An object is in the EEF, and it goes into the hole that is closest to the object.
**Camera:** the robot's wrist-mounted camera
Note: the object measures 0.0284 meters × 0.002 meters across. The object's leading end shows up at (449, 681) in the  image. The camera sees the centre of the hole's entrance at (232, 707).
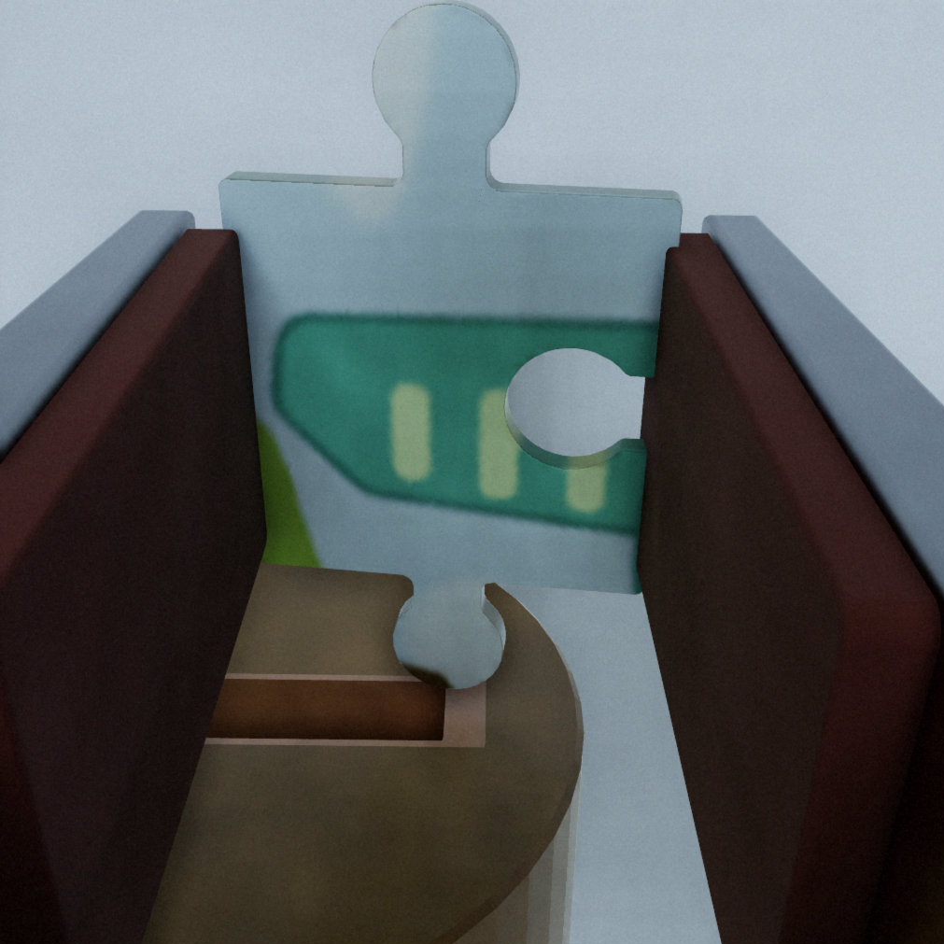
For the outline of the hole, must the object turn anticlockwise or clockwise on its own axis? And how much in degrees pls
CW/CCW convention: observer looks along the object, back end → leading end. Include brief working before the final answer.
Across its leading end, its midline runs from (409, 677) to (490, 685)
Matched to the hole, that would run from (408, 680) to (490, 681)
So it's rolled about 7° clockwise
Final answer: Anticlockwise, 7°
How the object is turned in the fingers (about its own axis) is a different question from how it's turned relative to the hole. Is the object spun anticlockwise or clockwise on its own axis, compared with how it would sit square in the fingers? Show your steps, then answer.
Across its leading end, its midline runs from (409, 677) to (490, 685)
Square in the fingers, that would run from (408, 680) to (490, 681)
So it's rolled about 8° clockwise
Final answer: Clockwise
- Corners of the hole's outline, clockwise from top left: (37, 676), (446, 681), (443, 741), (4, 735)
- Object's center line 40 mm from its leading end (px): (446, 163)
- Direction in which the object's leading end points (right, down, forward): [-0.01, 0.87, 0.49]
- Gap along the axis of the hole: 2.4 mm
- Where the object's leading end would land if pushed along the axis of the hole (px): (449, 705)
